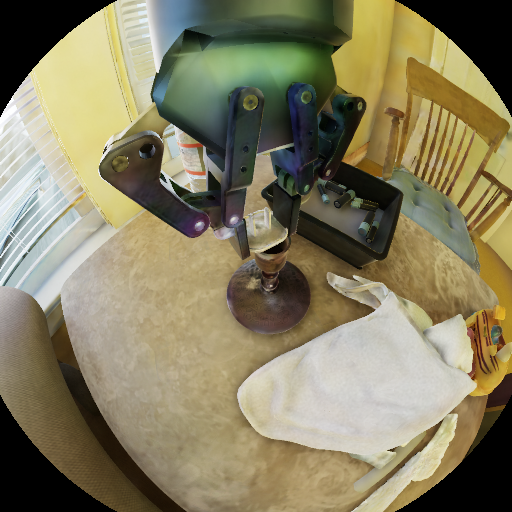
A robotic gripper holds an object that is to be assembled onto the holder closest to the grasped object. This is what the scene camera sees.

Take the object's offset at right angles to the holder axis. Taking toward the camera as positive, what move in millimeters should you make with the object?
5.3 mm
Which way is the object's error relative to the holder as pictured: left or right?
Left
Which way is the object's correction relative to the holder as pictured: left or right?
Right
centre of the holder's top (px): (271, 239)
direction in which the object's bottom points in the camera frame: [0.05, 0.56, 0.83]
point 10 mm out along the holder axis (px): (271, 230)
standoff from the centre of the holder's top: 3.7 mm
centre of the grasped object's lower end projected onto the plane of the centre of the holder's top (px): (260, 234)
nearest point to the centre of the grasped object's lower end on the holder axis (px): (271, 236)
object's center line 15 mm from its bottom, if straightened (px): (260, 216)
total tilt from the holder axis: 1 degree
